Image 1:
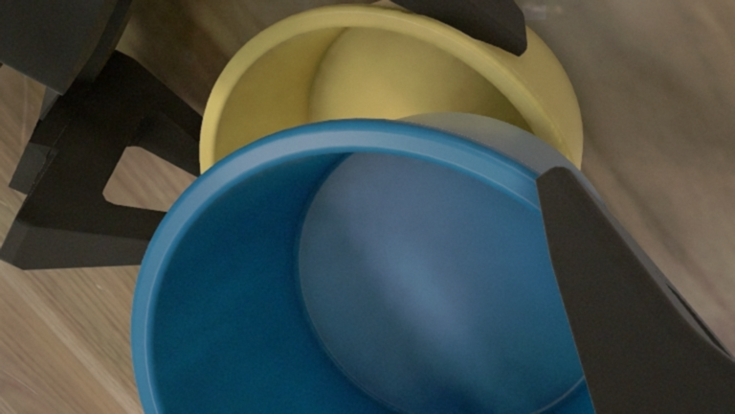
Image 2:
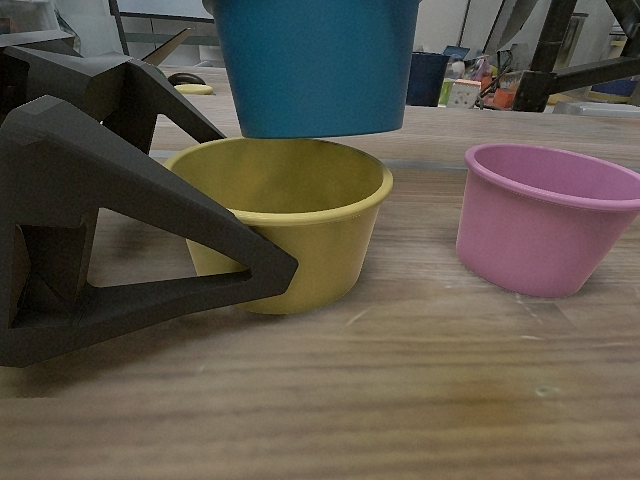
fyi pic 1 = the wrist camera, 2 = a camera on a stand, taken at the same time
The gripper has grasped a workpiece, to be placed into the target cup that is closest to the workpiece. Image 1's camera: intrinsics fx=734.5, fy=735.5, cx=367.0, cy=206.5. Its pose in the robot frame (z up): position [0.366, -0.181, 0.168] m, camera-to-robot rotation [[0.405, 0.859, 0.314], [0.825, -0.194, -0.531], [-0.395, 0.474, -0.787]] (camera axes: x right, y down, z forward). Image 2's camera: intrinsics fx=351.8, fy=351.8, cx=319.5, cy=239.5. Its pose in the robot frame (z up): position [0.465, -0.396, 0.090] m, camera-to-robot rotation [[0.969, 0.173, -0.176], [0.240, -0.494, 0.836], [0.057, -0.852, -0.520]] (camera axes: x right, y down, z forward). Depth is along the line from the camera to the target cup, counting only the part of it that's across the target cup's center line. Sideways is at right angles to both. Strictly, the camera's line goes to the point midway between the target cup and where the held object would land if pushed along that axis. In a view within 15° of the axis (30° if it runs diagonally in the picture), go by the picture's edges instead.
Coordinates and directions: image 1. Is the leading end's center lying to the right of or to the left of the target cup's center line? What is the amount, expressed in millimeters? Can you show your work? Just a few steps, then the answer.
Leading end at (450, 275), target cup at (372, 214)
Gap along the axis ≈ 10.7 mm
Pushed straight in, it lands at (466, 247)
Its miss has a component of 96.4 px right
Scale that way ≈ 4.64 px/mm
Offset = 96.4 / 4.64 = 20.8 mm
So: Right, 20.8 mm
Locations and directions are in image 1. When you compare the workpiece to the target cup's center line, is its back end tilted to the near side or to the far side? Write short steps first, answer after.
If it were straight, the workpiece would be seen about 39° from end-on
It's seen about 26° from end-on
Its back end leans 39 - 26 = 13° to the near side, so its leading end points to the far side
So: Near side
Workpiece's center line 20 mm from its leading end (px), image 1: (426, 319)
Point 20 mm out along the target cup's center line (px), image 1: (333, 262)
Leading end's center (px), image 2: (321, 131)
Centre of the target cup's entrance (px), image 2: (279, 165)
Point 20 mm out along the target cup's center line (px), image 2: (279, 114)
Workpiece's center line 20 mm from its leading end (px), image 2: (319, 80)
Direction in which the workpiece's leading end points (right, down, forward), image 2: [0.05, 0.93, 0.35]
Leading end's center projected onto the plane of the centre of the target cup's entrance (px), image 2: (320, 156)
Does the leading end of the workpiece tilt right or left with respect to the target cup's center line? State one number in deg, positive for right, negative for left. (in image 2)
6
